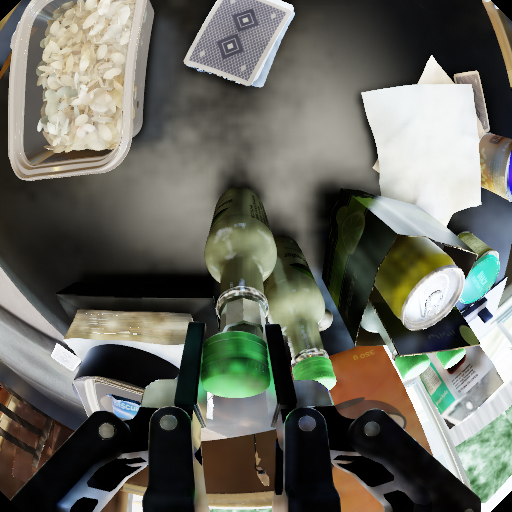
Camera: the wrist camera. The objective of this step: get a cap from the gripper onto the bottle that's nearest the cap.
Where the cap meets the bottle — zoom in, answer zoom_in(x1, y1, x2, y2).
zoom_in(150, 280, 310, 440)
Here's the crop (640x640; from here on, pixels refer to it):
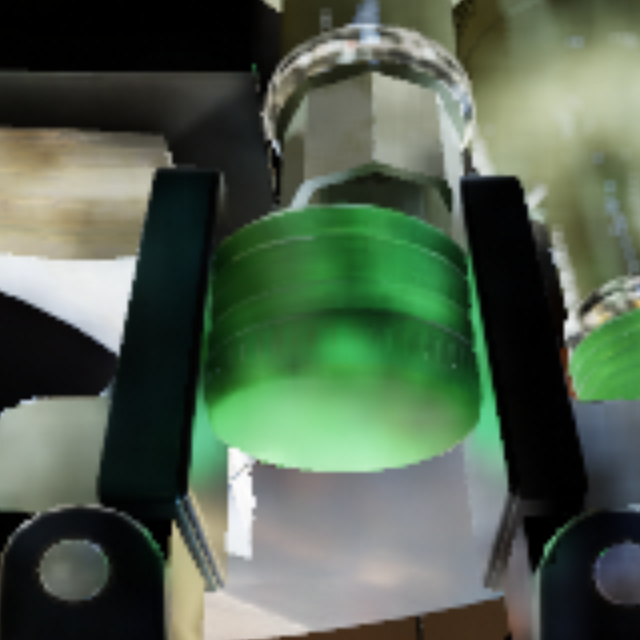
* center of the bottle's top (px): (375, 226)
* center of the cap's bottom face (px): (339, 269)
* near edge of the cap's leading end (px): (335, 193)
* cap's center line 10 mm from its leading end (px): (340, 359)
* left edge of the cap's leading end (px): (210, 269)
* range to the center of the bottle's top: 10.5 cm
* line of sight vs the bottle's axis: 50.3°
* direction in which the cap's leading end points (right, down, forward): [-0.06, -0.59, 0.81]
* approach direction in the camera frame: [-0.07, -0.51, 0.85]
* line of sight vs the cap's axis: 58.0°
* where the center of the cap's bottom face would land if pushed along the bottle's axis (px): (339, 198)
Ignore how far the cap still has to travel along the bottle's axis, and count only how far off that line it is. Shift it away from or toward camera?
Away
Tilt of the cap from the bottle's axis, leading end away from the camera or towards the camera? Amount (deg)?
towards, 5.1°
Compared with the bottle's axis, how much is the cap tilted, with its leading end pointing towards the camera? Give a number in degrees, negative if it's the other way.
5.1
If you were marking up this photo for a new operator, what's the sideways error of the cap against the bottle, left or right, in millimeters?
Left, 3.8 mm
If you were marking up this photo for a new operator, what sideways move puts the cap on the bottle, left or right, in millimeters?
Right, 3.8 mm
